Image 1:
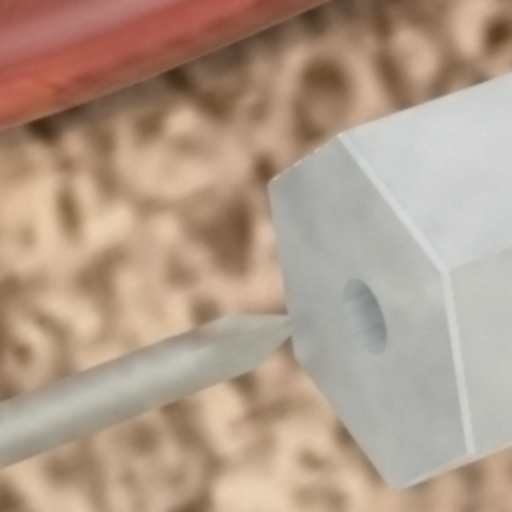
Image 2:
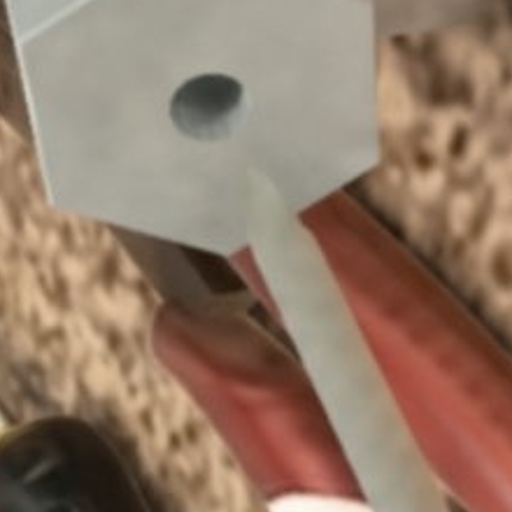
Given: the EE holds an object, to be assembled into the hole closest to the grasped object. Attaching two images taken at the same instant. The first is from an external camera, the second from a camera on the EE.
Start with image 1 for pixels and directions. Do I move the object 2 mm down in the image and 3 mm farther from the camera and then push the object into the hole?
Not yet. That move goes the wrong way. Tilt the object's rear end 7° closer to the camera, pivoting on its leading end. Move the object 2 mm down in the image and 3 mm closer to the camera. Then push it straight in.
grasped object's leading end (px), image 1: x=292, y=322
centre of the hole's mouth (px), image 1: x=365, y=316
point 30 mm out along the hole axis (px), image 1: x=41, y=437
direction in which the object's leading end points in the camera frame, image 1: [0.86, -0.35, 0.37]
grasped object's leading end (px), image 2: x=247, y=171
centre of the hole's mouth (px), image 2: x=210, y=108
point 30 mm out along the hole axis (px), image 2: x=285, y=348
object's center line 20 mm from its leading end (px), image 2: x=326, y=334
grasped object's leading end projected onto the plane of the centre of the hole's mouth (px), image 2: x=236, y=136
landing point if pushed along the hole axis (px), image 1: x=342, y=304
